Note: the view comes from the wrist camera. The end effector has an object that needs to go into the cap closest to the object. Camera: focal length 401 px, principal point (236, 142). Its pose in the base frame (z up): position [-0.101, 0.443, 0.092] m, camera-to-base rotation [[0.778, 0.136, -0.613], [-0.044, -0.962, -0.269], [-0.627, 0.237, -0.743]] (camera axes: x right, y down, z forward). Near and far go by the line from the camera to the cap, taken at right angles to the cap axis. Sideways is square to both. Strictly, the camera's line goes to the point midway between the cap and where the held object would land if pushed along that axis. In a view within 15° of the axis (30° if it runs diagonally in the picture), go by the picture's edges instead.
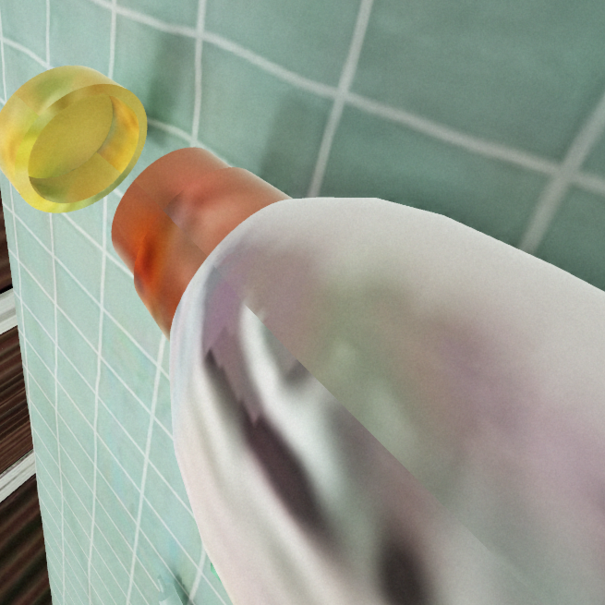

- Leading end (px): (172, 207)
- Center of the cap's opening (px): (89, 150)
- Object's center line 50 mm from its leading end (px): (328, 350)
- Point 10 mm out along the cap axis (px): (109, 167)
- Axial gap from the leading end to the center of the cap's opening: 33 mm
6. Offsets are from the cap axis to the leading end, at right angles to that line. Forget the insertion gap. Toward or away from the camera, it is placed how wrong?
Too far away from the camera
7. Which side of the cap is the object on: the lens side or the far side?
the far side
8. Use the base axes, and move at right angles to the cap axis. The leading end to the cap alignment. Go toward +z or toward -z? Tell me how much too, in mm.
+z, 3 mm
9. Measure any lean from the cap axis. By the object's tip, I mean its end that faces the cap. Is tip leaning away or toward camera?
away
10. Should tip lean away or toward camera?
toward
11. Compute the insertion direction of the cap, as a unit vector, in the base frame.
[-0.94, 0.35, 0.00]
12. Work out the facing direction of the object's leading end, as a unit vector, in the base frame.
[-0.95, 0.27, -0.14]
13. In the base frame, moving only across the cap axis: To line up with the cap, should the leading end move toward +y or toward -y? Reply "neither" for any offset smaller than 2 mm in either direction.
neither
